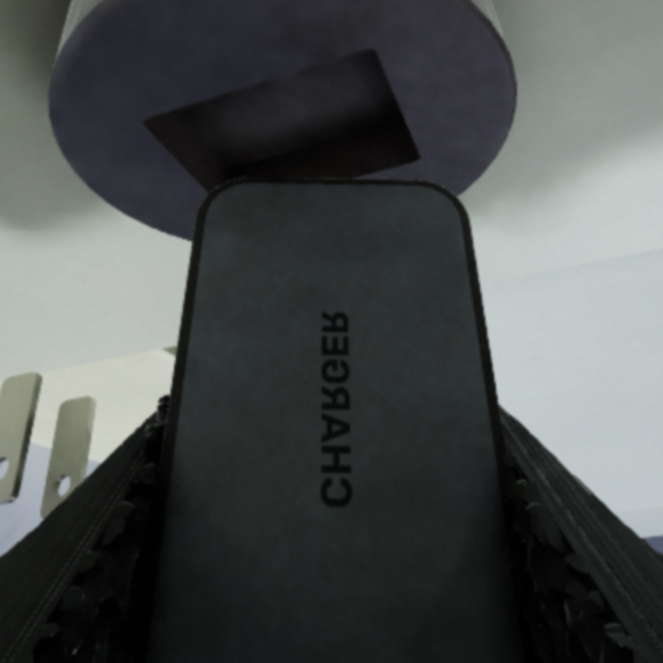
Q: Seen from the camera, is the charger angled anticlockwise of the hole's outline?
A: No
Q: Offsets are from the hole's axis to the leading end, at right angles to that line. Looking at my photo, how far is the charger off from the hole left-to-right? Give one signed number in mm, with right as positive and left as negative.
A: +6.4 mm
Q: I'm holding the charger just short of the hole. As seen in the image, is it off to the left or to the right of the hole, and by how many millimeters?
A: To the right, 6.4 mm
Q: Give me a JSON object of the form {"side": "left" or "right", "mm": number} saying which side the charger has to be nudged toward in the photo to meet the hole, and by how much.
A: {"side": "left", "mm": 6.4}
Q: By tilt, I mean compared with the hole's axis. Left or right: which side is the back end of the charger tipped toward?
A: Left
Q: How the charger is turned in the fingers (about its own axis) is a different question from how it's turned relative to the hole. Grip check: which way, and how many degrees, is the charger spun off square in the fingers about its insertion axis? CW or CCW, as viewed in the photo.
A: CW 2°
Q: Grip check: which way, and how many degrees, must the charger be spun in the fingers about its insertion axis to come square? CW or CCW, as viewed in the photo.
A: CCW 2°
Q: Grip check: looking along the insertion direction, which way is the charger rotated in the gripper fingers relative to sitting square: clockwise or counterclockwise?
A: Clockwise
